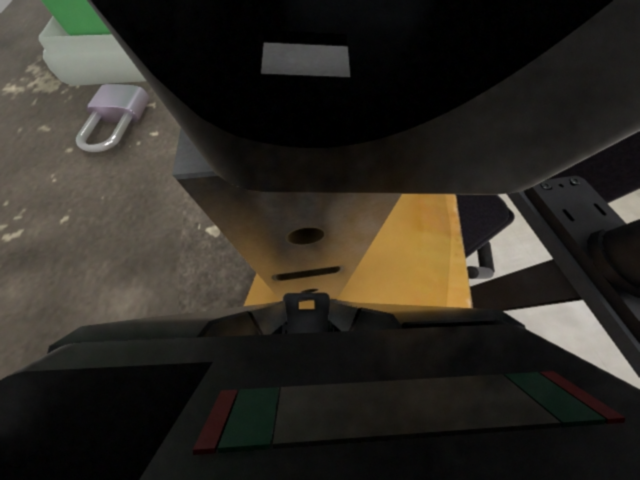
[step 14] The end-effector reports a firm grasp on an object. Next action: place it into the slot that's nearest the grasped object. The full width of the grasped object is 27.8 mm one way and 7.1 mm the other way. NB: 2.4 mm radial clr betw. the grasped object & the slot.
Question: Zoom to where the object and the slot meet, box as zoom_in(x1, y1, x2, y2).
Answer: zoom_in(240, 240, 370, 370)
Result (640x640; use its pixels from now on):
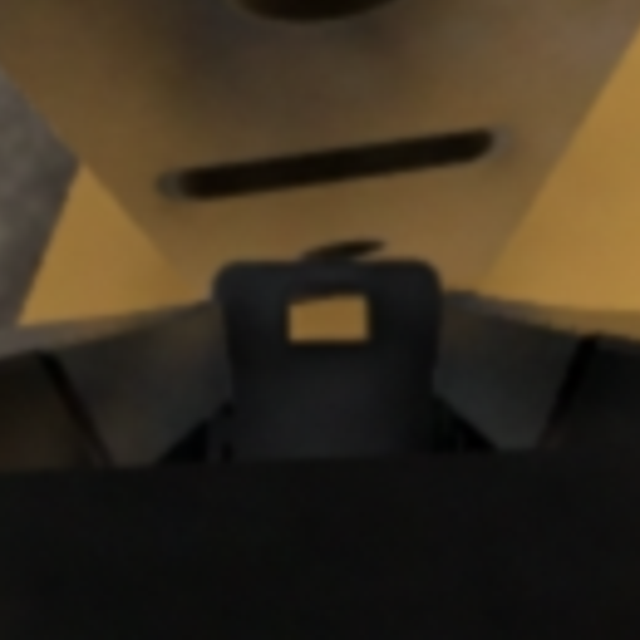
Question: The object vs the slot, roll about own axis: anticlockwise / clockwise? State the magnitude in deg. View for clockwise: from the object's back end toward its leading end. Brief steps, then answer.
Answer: Across its leading end, its midline runs from (214, 260) to (434, 257)
Matched to the slot, that would run from (214, 263) to (438, 254)
So it's rolled about 10° clockwise
Answer: clockwise, 10°
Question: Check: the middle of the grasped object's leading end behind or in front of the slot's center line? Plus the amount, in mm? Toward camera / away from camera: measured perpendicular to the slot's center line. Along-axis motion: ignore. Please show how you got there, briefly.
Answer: Leading end at (327, 258), slot at (337, 166)
Gap along the axis ≈ 7.6 mm
Pushed straight in, it lands at (318, 189)
Its miss has a component of 20.2 px away from the viewer
Scale that way ≈ 2.55 px/mm
Offset = 20.2 / 2.55 = 7.9 mm
Answer: behind, 7.9 mm
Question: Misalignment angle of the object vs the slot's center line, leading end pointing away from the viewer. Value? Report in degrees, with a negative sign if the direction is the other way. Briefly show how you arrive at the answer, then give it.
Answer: If it were straight, the object would be seen about 79° from end-on
It's seen about 81° from end-on
Its back end leans 81 - 79 = 2° away from the viewer, so its leading end points toward the viewer
Answer: -2
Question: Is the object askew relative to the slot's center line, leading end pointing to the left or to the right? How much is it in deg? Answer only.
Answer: right, 6°
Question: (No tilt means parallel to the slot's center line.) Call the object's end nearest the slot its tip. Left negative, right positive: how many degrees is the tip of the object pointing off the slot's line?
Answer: 6°
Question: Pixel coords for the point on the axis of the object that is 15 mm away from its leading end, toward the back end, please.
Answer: (330, 411)
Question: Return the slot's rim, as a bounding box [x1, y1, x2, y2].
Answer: [167, 126, 500, 203]
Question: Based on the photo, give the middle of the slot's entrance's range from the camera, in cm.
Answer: 10.7 cm
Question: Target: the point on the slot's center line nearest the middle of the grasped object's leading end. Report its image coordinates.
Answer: (347, 239)
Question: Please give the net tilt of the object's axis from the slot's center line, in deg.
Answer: 7°
